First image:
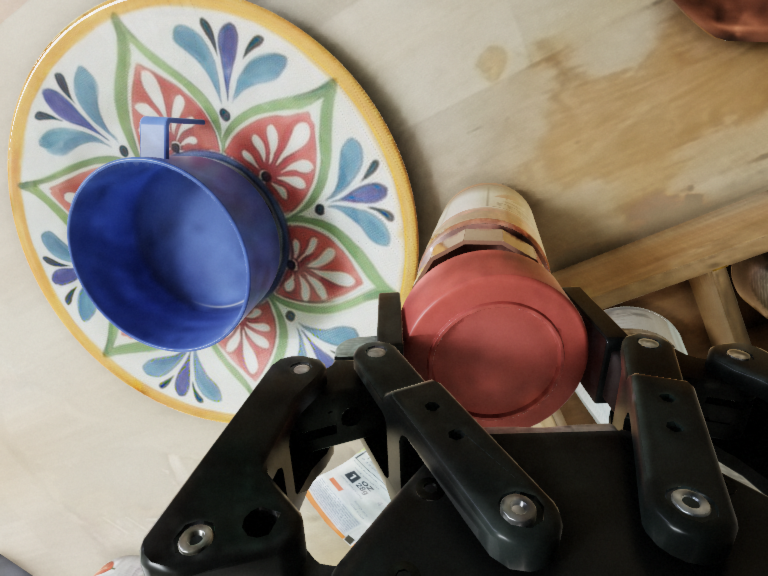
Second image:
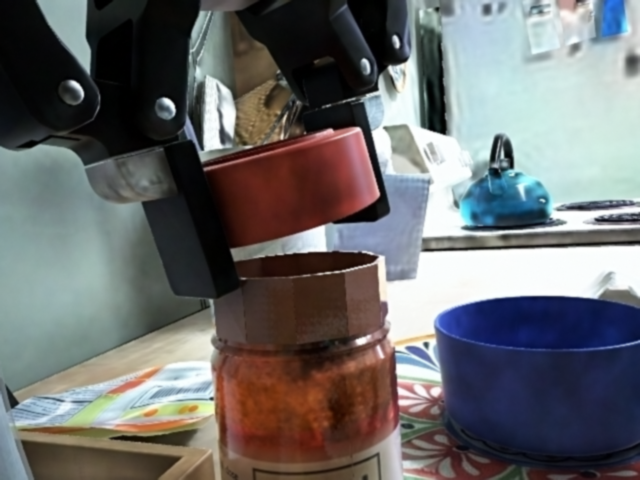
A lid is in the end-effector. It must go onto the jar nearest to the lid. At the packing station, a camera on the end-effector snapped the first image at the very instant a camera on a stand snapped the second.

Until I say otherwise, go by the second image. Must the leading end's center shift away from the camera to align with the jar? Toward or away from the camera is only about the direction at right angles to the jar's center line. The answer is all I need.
no
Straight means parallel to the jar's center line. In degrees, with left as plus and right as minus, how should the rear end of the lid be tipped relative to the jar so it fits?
-10°
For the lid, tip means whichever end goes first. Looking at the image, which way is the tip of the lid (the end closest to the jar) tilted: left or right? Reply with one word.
right
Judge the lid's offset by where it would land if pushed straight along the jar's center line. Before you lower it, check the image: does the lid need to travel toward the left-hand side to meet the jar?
No
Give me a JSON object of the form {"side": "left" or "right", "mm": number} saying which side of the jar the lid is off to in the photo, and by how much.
{"side": "left", "mm": 2.8}
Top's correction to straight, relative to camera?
6° away from the camera.
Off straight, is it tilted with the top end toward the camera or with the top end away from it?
Top toward
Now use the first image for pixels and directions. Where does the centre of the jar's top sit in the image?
[480, 307]
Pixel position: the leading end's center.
[482, 331]
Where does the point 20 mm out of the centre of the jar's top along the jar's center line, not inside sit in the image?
[480, 332]
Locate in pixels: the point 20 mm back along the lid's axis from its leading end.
[496, 363]
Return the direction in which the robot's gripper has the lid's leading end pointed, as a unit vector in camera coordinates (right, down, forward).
[0.00, -0.39, 0.92]
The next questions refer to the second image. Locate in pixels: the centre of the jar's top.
[296, 262]
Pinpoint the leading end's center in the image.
[282, 218]
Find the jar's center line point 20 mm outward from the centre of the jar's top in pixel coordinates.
[290, 191]
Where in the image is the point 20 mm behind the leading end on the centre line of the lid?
[263, 149]
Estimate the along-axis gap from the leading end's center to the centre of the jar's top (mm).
12.5 mm
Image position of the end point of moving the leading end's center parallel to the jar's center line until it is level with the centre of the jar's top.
[286, 262]
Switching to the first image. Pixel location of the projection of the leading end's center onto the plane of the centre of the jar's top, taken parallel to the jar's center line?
[483, 315]
